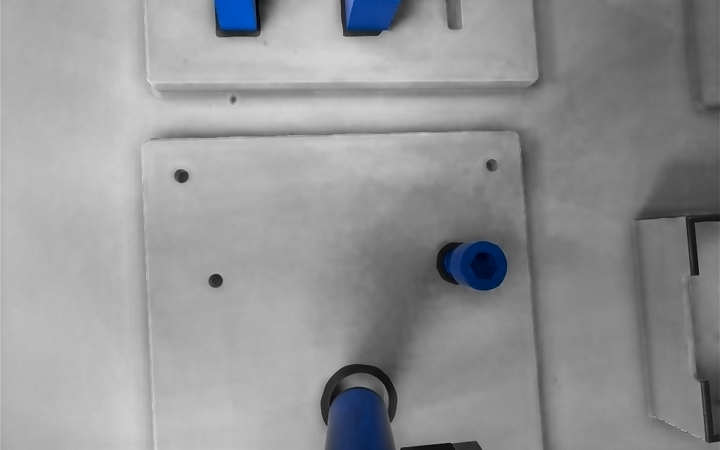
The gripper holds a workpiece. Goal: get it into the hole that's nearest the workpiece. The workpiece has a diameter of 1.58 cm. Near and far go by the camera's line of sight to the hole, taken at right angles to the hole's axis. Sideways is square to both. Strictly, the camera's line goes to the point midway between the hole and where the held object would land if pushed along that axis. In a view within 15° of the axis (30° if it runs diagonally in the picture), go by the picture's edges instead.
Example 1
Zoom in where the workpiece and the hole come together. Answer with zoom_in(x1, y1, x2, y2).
zoom_in(300, 330, 420, 450)
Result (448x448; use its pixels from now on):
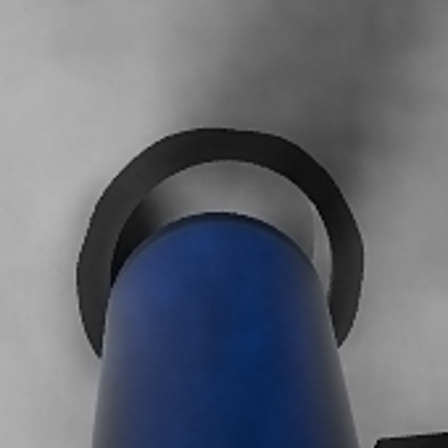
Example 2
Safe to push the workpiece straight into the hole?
No. Swing the workpiece's rear end 7 deg right, pivoting on its leading end. Shift the workpiece 1.6 mm right. Then slide it straight in.
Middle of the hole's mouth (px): (223, 274)
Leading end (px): (217, 321)
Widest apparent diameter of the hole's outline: 234 px
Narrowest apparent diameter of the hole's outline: 219 px
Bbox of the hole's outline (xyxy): [110, 161, 333, 389]
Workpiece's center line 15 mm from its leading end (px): (222, 421)
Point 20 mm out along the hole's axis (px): (269, 389)
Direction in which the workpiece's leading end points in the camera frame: [-0.03, 0.03, 1.00]
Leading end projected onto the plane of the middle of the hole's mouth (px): (203, 282)
